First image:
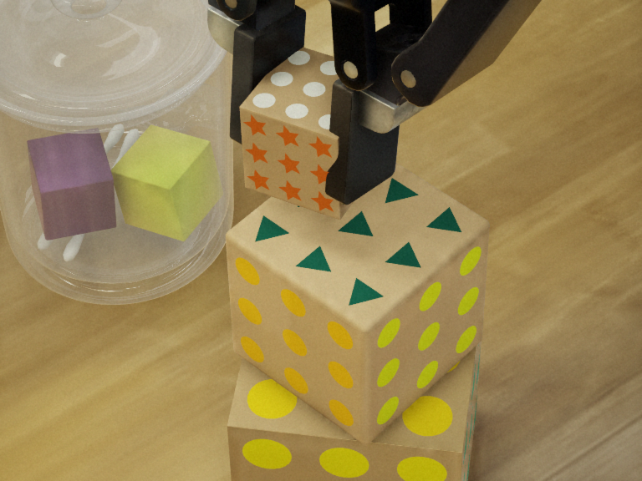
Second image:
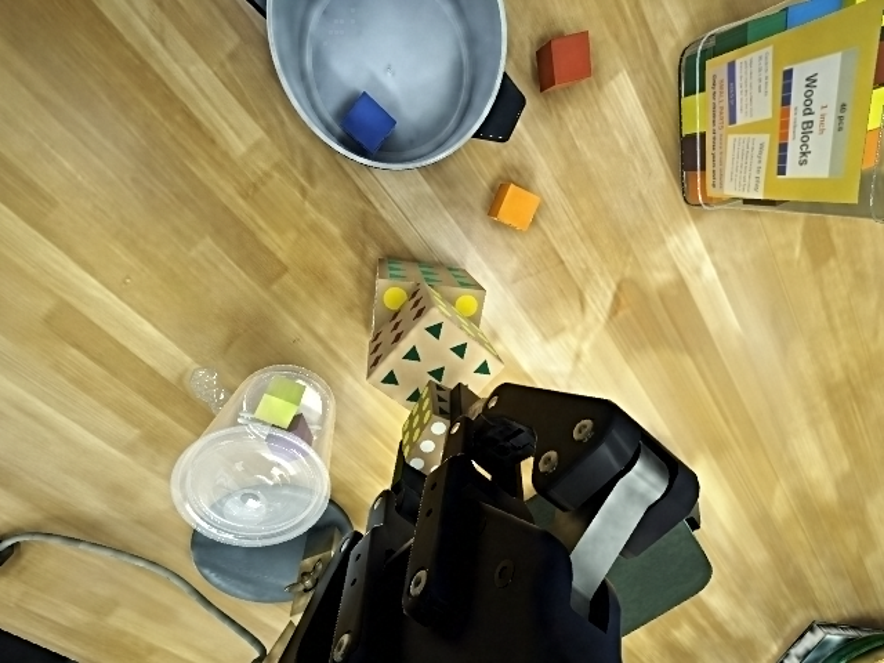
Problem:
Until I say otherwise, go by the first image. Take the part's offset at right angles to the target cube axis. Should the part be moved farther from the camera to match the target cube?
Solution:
No

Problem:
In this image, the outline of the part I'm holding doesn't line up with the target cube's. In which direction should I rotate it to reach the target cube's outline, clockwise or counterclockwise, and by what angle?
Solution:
Clockwise, 15°.

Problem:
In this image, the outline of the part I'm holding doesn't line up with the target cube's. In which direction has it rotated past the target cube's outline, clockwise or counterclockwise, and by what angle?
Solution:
Counterclockwise, 15°.

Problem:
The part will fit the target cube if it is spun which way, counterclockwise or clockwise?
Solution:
clockwise

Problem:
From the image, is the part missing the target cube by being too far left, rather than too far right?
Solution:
Yes

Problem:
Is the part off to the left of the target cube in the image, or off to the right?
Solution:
It's off to the left.

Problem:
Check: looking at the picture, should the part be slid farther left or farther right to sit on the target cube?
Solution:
Farther right

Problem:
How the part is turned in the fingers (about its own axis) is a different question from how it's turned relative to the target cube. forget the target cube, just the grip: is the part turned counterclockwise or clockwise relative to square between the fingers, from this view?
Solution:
counterclockwise

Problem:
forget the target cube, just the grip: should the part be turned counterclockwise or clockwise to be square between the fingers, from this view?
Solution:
clockwise

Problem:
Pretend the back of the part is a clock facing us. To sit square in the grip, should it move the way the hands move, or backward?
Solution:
It should move the way the hands move, 14°.

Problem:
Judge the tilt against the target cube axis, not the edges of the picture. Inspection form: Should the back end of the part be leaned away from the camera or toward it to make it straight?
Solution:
The back end should be leaned 4° toward the camera.
